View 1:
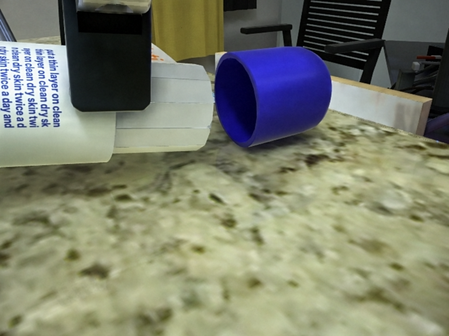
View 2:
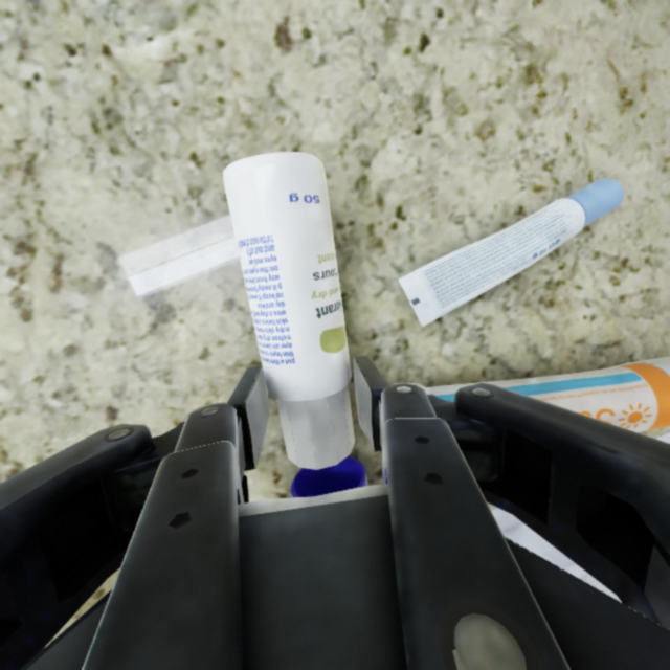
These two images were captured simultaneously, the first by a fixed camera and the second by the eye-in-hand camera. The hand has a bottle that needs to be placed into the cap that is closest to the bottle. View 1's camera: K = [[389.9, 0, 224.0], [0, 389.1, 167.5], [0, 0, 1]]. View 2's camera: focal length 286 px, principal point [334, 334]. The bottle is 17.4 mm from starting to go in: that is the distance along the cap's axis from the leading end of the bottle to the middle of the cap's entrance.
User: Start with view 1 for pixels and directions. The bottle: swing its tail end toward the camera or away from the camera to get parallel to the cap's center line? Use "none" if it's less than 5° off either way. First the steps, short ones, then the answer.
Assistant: If it were straight, the bottle would be seen about 68° from end-on
It's seen about 67° from end-on
Its tail end leans 68 - 67 = 1° toward the camera, so its leading end points away from the camera
Final answer: none
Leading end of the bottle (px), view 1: [195, 107]
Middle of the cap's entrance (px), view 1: [234, 101]
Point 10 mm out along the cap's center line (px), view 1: [212, 105]
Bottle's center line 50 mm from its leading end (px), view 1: [52, 105]
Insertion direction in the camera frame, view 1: [0.89, -0.23, 0.40]
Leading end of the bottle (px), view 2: [320, 444]
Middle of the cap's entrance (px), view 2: [328, 477]
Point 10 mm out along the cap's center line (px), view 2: [324, 458]
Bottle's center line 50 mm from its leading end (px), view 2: [304, 345]
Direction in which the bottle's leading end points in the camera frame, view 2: [0.13, 0.95, 0.28]
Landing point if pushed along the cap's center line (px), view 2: [327, 478]
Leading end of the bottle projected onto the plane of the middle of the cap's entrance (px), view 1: [235, 100]
